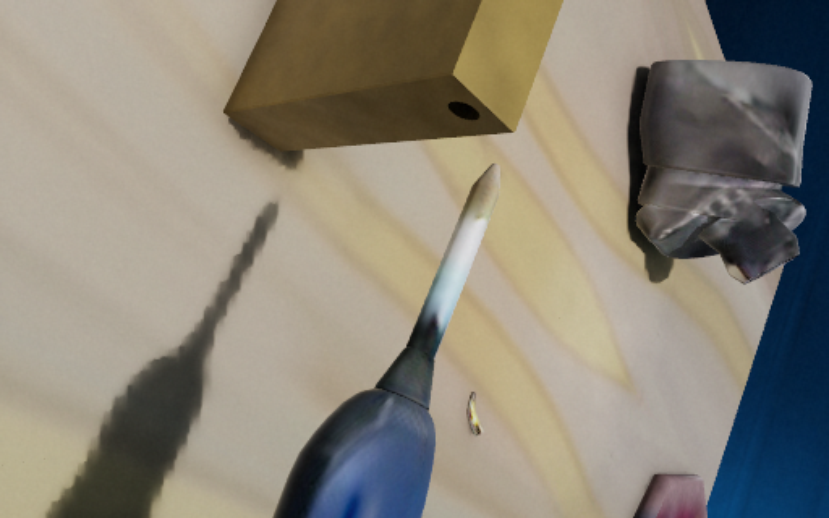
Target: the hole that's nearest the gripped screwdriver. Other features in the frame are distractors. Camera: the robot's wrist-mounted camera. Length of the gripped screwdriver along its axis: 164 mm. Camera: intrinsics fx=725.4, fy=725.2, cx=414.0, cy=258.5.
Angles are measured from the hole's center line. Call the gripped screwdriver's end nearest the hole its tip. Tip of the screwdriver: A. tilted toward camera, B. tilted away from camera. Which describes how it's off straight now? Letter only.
B
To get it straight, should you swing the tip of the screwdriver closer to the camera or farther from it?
closer
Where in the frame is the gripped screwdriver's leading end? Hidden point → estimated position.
(495, 164)
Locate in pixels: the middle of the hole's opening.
(463, 111)
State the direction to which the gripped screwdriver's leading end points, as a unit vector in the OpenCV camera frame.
[0.35, -0.88, 0.33]
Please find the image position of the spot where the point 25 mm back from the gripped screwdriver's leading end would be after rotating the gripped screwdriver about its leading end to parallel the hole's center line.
(453, 279)
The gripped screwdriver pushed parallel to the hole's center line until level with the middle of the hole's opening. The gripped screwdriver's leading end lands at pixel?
(509, 128)
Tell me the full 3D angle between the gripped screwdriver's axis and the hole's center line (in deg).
5
